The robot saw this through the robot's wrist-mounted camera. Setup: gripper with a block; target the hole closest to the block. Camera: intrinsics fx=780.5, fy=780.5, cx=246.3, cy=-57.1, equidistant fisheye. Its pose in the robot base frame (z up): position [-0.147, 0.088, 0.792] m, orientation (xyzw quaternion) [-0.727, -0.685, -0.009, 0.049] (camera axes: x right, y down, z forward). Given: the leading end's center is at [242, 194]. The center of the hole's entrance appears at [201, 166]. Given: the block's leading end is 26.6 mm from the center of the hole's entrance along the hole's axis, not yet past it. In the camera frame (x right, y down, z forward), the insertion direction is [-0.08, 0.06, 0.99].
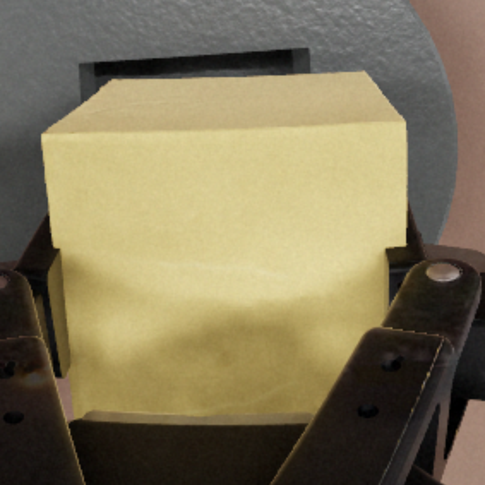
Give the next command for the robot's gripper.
Swing the block's tail end 7° right and 3° up in the image, pivoting on its leading end. Shift the block 9 mm left and 1 mm up in the image. Then guide it straight in.
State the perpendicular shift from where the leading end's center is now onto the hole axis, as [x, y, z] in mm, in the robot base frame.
[-1.9, -9.3, 0.0]
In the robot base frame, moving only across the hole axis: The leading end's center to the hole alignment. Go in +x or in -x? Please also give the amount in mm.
-x, 2 mm
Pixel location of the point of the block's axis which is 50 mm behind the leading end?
[230, 276]
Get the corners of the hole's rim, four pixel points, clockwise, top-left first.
[77, 61], [309, 47], [320, 259], [97, 275]
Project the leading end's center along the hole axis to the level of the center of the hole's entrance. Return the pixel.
[235, 170]
